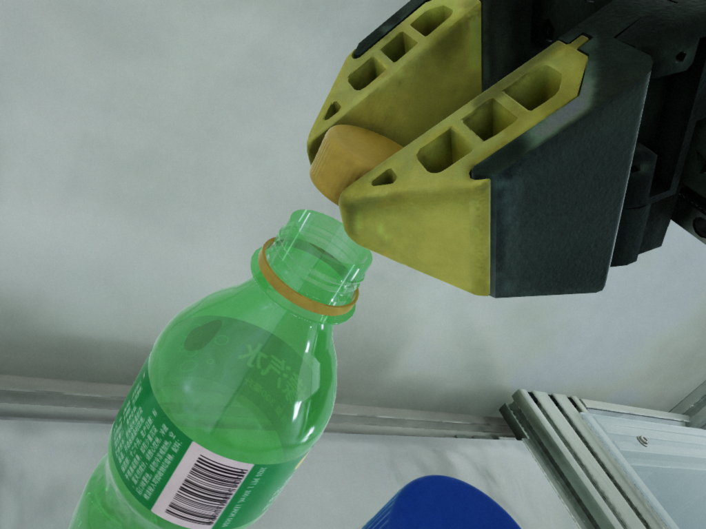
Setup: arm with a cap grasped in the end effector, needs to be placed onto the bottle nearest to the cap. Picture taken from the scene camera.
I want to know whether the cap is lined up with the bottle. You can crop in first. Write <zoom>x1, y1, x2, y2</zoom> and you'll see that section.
<zoom>250, 110, 450, 310</zoom>
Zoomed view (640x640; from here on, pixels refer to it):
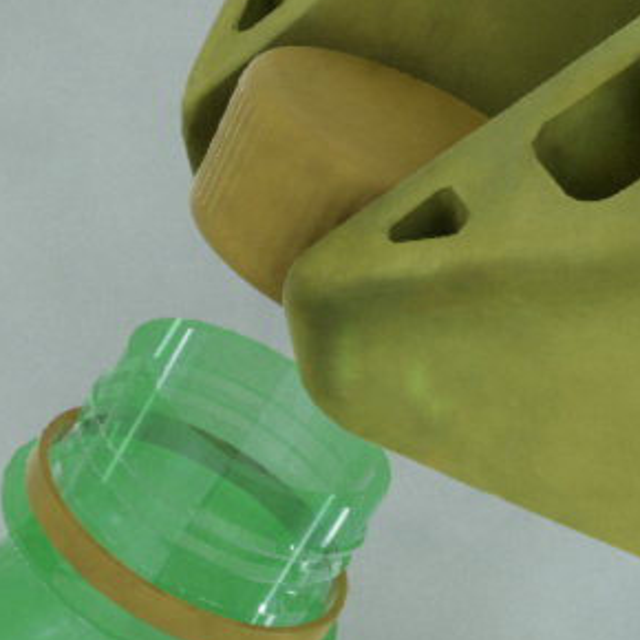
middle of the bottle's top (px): [262, 409]
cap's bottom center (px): [353, 263]
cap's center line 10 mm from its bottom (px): [403, 160]
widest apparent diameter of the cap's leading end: 357 px
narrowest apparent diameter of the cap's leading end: 135 px
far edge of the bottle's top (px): [293, 359]
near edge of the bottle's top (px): [227, 466]
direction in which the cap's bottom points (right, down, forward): [-0.41, 0.77, 0.49]
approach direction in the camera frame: [-0.49, 0.75, 0.43]
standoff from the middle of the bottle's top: 0.0122 m
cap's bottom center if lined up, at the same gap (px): [335, 291]
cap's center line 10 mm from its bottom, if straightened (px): [414, 164]
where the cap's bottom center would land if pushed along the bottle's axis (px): [283, 376]

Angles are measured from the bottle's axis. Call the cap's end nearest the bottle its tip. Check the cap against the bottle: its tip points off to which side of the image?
Right

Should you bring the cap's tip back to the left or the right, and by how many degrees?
The left, 5.1°

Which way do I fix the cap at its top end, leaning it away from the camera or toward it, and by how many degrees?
Away from the camera, 3.4°

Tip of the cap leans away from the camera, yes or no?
Yes

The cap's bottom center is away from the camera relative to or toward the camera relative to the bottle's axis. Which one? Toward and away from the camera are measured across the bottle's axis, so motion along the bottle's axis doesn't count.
away

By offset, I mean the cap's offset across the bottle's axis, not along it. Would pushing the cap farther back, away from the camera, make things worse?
Yes
